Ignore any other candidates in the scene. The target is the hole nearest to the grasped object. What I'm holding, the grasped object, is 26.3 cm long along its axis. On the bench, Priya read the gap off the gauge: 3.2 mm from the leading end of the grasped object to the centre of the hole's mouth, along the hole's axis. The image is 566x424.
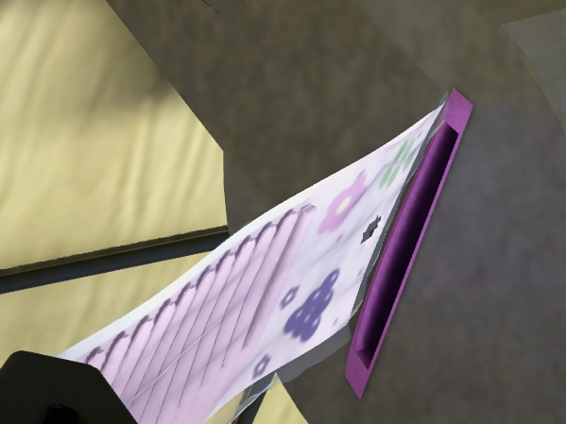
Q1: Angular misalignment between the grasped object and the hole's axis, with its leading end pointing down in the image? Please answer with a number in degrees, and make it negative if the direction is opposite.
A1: -12

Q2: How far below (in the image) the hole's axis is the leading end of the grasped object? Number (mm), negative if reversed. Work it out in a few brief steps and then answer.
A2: Leading end at [398, 214], hole at [401, 245]
Gap along the axis ≈ 3.2 mm
Pushed straight in, it lands at [410, 210]
Its miss has a component of 30.9 px up in the image
Scale that way ≈ 4.83 px/mm
Offset = 30.9 / 4.83 = 6.4 mm
Answer: -6.4

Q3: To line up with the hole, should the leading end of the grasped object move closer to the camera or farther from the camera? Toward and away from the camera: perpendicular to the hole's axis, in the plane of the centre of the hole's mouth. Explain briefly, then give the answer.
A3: Leading end at [398, 214], hole at [401, 245]
Gap along the axis ≈ 3.2 mm
Pushed straight in, it lands at [410, 210]
Its miss has a component of 18.3 px closer to the camera
Scale that way ≈ 3.03 px/mm
Offset = 18.3 / 3.03 = 6.0 mm
Answer: Farther

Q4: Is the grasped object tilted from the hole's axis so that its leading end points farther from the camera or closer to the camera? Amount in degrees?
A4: Farther, 16 degrees
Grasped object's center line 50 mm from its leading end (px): [273, 307]
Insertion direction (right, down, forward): [0.75, -0.22, 0.62]
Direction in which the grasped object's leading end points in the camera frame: [0.49, -0.34, 0.80]
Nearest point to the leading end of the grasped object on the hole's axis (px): [390, 249]
